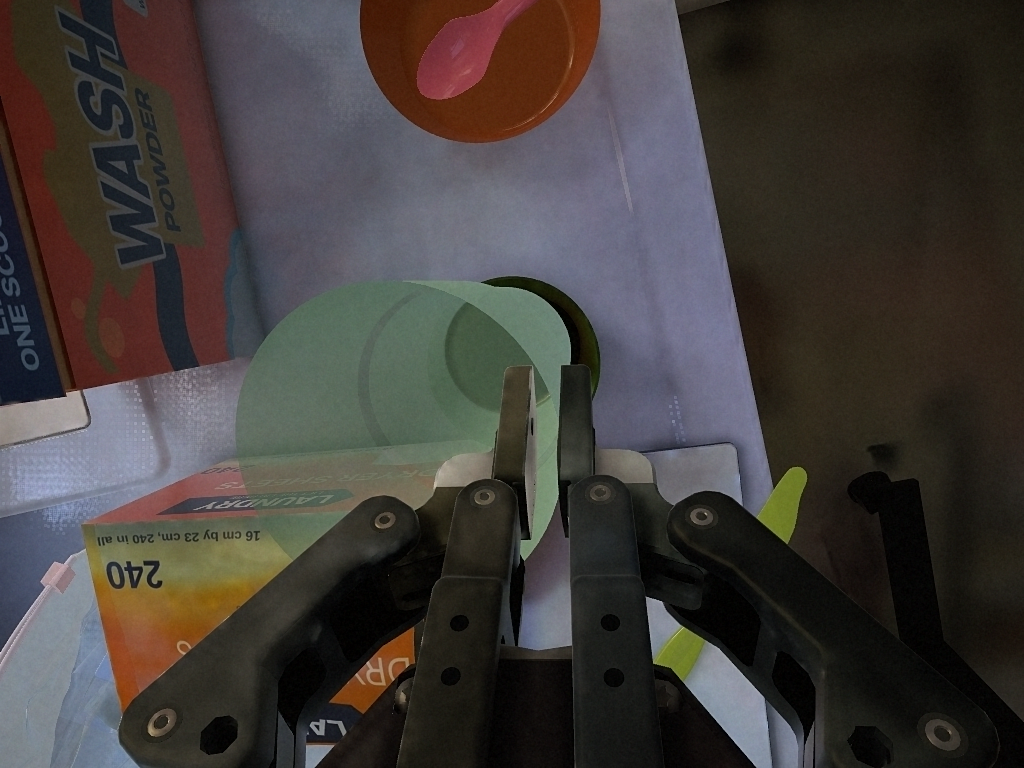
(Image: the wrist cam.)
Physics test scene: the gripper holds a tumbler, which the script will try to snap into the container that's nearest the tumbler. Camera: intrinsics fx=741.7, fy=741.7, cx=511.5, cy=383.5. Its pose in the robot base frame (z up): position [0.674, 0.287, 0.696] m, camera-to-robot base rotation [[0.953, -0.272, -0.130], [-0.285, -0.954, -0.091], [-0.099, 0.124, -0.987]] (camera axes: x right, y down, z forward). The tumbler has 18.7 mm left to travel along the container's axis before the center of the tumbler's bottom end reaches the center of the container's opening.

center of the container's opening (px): (512, 364)
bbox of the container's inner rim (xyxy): [429, 279, 597, 446]
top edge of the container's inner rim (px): (512, 278)
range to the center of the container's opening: 32.9 cm
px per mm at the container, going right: 2.2
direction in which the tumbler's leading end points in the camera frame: [0.18, -0.20, 0.96]
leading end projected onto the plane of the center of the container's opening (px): (512, 347)

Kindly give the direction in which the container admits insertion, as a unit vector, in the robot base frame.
[0.00, 0.00, -1.00]

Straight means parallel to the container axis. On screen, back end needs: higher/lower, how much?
Higher, 5°

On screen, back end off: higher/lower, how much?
Lower, 5°

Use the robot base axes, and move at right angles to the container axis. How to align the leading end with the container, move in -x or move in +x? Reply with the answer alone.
-x

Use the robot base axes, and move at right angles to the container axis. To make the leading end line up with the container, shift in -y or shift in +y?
-y

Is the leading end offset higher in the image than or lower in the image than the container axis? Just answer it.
higher

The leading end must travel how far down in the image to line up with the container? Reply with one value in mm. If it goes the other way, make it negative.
7.6

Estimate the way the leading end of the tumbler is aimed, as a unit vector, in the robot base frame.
[0.10, 0.06, -0.99]
